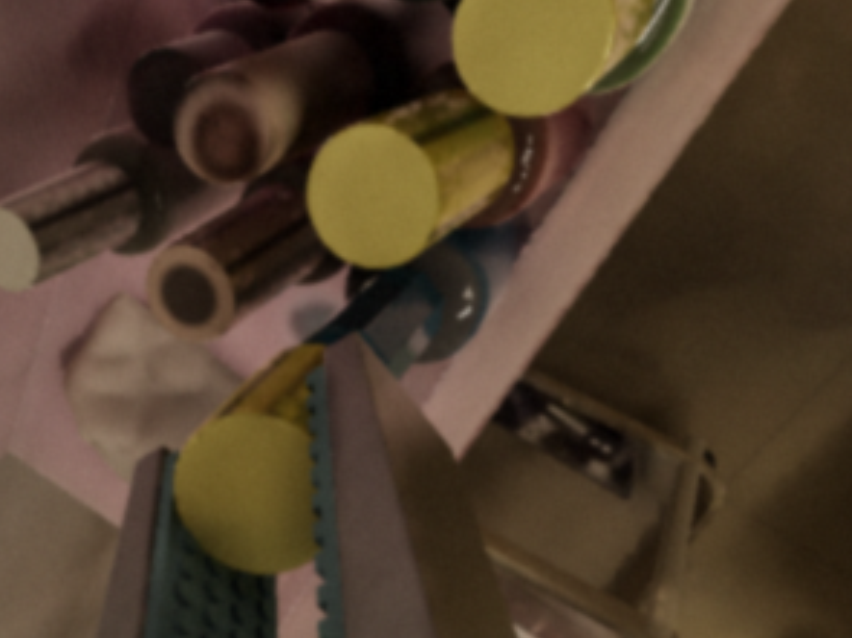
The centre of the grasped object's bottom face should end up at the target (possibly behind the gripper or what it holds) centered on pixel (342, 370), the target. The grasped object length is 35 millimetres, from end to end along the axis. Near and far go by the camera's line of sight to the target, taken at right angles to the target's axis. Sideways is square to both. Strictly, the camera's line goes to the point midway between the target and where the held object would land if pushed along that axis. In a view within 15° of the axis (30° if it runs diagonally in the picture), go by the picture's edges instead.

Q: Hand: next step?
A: Tilt the grasped object's back end 2° left and 14° farther from the camera, pivoting on its leading end. Move the grasped object 1.4 mm left and 2.1 mm farther from the camera. Then push it straight on.
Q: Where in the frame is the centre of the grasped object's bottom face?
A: [315, 412]
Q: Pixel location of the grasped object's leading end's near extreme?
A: [361, 361]
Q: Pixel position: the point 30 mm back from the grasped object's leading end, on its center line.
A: [265, 481]
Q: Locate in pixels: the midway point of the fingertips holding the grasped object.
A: [293, 474]
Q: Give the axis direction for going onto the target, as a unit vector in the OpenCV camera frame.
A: [0.45, -0.46, 0.76]
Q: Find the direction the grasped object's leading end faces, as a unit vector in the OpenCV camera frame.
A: [0.28, -0.33, 0.90]
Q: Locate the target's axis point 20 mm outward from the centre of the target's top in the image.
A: [293, 422]
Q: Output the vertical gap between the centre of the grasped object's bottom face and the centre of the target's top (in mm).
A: 17.2 mm
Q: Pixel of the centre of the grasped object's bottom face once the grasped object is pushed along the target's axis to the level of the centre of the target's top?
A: [355, 368]
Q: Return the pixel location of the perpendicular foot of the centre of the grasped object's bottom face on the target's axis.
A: [300, 414]
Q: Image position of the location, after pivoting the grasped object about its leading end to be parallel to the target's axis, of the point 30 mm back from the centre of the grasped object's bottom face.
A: [222, 512]
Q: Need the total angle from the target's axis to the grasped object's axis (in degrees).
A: 15°
